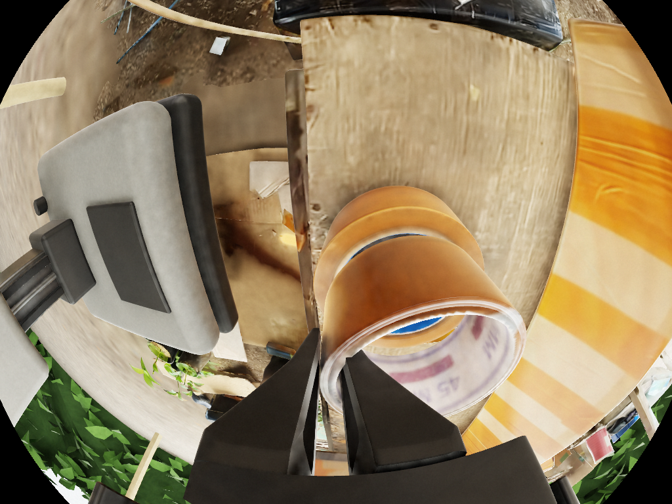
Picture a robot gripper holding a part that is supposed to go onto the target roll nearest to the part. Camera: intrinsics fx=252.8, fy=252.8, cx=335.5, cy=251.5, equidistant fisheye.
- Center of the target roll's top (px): (401, 292)
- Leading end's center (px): (406, 311)
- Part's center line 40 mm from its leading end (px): (422, 371)
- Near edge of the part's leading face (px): (393, 237)
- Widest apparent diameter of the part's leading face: 160 px
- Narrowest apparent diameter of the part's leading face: 121 px
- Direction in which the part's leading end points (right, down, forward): [0.04, -0.47, 0.88]
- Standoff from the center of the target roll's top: 18 mm
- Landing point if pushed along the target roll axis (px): (403, 290)
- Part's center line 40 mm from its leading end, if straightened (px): (415, 372)
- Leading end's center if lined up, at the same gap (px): (404, 313)

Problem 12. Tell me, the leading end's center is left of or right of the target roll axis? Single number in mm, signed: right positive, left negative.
+1

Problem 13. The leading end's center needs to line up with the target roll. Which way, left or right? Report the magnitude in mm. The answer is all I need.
Left, 1 mm

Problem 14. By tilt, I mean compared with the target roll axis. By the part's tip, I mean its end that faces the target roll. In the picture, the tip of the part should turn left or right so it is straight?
right

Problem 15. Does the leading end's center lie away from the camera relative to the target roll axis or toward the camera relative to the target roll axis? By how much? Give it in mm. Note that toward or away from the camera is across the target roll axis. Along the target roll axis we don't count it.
Toward, 1 mm

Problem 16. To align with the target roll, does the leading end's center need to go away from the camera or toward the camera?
Away
